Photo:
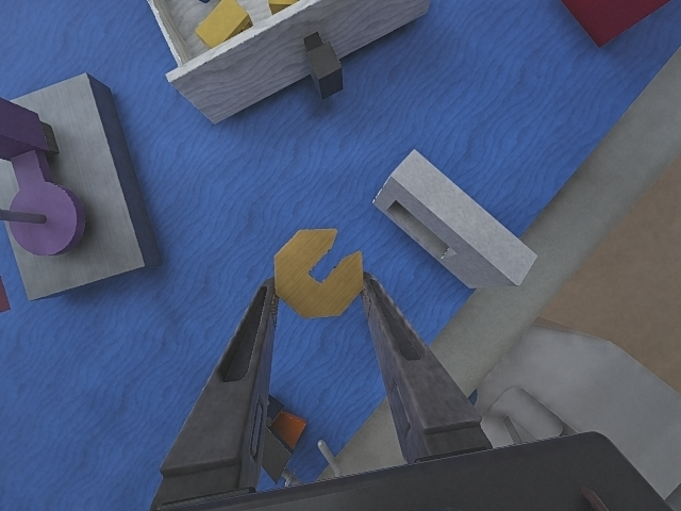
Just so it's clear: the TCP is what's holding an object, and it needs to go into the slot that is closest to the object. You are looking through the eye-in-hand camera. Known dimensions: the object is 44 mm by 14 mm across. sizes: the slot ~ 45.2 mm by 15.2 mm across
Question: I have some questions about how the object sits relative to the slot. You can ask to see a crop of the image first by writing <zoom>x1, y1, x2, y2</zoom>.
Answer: <zoom>270, 90, 540, 360</zoom>
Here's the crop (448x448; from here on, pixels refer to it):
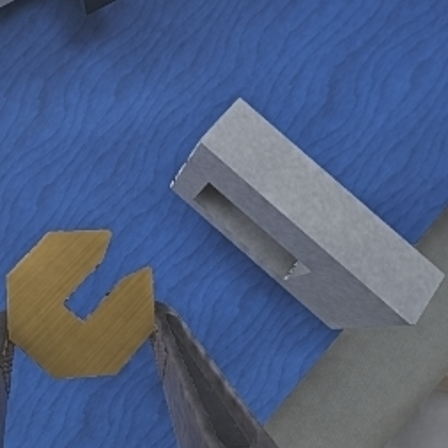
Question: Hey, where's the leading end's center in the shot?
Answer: (127, 252)
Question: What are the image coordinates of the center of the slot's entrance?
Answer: (248, 233)
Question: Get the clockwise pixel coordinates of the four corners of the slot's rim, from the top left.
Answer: (208, 181), (311, 271), (284, 279), (193, 199)
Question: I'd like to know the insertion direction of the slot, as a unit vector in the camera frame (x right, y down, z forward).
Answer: [0.65, -0.73, 0.23]
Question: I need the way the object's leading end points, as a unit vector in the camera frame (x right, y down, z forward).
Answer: [0.66, -0.74, 0.14]
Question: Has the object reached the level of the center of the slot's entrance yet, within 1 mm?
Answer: No
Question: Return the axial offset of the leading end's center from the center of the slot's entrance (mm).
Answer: 35.2 mm
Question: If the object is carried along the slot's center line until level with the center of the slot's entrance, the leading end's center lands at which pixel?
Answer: (192, 181)
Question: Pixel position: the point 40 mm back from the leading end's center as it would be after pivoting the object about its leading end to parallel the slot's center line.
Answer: (42, 346)
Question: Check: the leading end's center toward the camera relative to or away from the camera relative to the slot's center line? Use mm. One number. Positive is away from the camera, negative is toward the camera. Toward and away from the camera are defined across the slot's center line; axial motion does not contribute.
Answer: -3.5
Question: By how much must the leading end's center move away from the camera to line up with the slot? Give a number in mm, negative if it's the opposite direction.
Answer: 3.5
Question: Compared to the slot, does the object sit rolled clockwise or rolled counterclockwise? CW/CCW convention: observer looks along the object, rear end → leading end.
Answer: Clockwise
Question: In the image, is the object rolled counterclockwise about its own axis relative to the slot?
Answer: No
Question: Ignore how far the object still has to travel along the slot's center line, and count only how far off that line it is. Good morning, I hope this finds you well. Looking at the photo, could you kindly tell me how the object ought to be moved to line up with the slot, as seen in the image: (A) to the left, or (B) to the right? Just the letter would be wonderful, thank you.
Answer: B
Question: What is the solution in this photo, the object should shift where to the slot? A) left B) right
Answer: B
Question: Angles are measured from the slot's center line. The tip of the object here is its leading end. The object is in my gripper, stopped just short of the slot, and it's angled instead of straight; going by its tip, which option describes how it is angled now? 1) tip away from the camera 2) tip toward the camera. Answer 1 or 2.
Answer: 2
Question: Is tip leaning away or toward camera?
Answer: toward
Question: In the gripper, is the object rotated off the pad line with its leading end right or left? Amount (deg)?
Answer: Right, 45°
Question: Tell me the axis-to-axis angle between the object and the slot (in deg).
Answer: 5°
